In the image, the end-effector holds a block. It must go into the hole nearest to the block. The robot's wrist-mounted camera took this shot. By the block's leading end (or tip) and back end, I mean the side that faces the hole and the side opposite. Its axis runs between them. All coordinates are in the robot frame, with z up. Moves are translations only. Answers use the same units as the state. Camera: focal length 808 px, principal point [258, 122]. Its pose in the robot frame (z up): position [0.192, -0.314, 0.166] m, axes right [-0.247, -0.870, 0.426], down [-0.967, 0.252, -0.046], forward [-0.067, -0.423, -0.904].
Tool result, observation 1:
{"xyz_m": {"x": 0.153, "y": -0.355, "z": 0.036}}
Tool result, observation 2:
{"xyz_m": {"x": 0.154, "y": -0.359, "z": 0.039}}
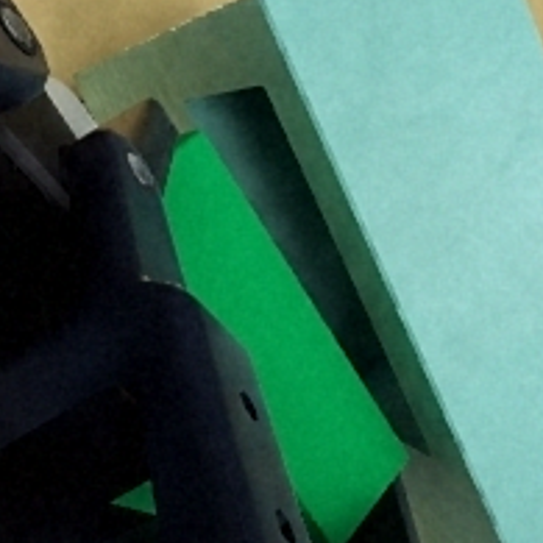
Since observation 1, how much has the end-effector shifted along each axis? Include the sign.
{"x": 0.001, "y": -0.004, "z": 0.003}
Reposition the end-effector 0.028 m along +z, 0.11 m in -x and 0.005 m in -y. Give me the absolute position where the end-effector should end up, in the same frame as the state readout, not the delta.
{"x": 0.044, "y": -0.364, "z": 0.067}
